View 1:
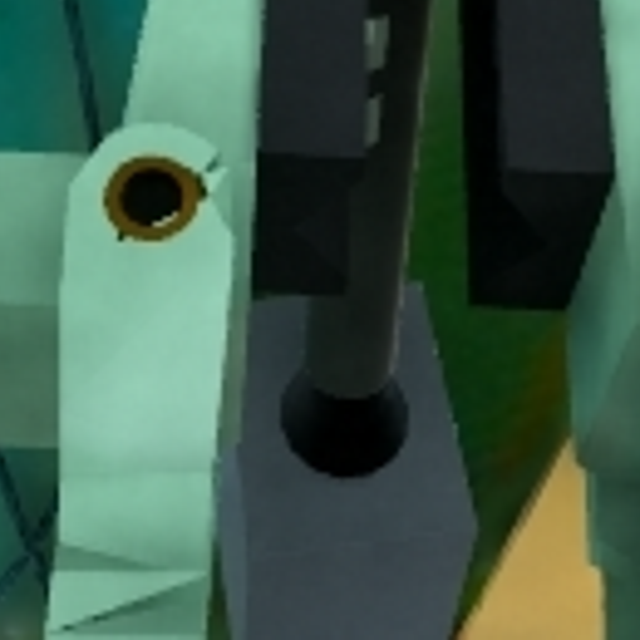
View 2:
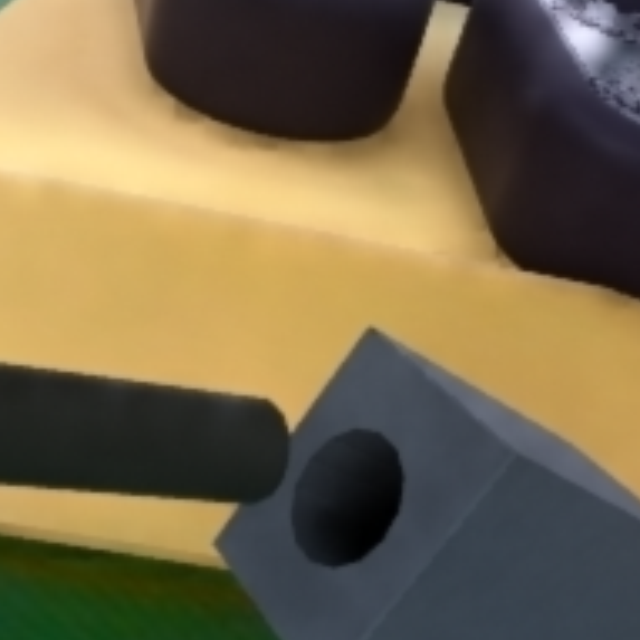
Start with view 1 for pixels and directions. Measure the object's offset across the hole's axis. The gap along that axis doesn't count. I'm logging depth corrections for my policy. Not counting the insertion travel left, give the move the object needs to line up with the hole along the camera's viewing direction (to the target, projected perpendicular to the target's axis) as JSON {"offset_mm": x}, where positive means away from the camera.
{"offset_mm": 2}

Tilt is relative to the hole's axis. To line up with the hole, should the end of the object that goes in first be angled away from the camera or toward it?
away

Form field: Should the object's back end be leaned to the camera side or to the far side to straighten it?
The back end should be leaned 16° to the camera side.

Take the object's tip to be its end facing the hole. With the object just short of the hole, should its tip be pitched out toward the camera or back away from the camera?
Back away from the camera
